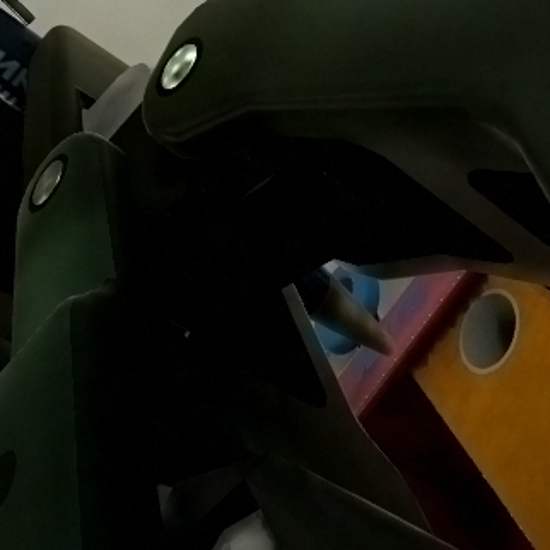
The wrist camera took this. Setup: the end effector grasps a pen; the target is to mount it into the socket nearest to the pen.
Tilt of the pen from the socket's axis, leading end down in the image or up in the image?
down
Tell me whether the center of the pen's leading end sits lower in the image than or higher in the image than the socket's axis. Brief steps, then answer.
Leading end at (391, 349), socket at (488, 329)
Gap along the axis ≈ 19.3 mm
Pushed straight in, it lands at (479, 408)
Its miss has a component of 71.4 px down in the image
Scale that way ≈ 5.95 px/mm
Offset = 71.4 / 5.95 = 12.0 mm
=> lower
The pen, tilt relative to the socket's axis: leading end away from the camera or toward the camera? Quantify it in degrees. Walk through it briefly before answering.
If it were straight, the pen would be seen about 58° from end-on
It's seen about 50° from end-on
Its rear end leans 58 - 50 = 8° toward the camera, so its leading end points away from the camera
=> away, 8°
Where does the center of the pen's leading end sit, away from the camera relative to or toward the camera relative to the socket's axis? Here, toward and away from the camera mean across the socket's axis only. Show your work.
Leading end at (391, 349), socket at (488, 329)
Gap along the axis ≈ 19.3 mm
Pushed straight in, it lands at (479, 408)
Its miss has a component of 23.4 px toward the camera
Scale that way ≈ 4.0 px/mm
Offset = 23.4 / 4.0 = 5.8 mm
=> toward
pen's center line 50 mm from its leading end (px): (171, 183)
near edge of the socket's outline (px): (511, 343)
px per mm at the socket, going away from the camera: 3.7
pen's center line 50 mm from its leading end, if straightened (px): (153, 188)
